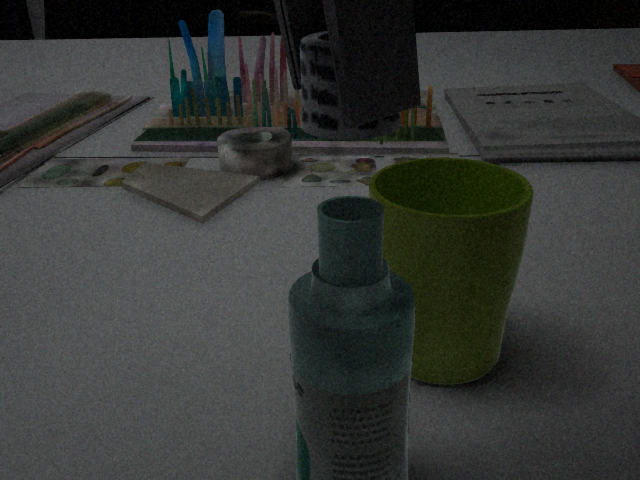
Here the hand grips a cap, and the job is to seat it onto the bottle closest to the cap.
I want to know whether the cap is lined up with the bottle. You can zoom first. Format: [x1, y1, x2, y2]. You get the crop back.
[240, 100, 460, 320]
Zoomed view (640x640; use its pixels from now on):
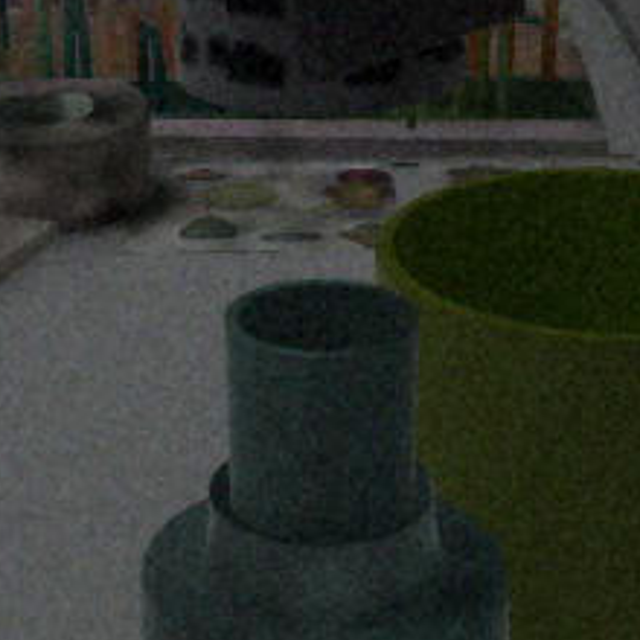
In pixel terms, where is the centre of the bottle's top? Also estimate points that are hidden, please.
[320, 315]
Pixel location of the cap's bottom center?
[322, 69]
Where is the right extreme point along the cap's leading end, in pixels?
[468, 65]
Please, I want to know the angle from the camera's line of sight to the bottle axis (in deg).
66
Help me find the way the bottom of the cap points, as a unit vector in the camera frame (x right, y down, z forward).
[0.04, 0.89, 0.46]
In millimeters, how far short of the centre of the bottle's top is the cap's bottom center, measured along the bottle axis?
27.2 mm
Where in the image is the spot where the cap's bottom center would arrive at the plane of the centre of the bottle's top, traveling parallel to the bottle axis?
[323, 332]
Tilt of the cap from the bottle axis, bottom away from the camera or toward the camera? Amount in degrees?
1° away
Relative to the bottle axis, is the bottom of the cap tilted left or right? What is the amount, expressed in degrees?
1° right
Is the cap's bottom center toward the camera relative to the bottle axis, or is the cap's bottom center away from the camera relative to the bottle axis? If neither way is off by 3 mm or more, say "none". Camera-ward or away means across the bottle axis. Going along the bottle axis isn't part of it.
toward
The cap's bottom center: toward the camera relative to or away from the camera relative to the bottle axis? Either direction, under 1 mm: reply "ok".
toward
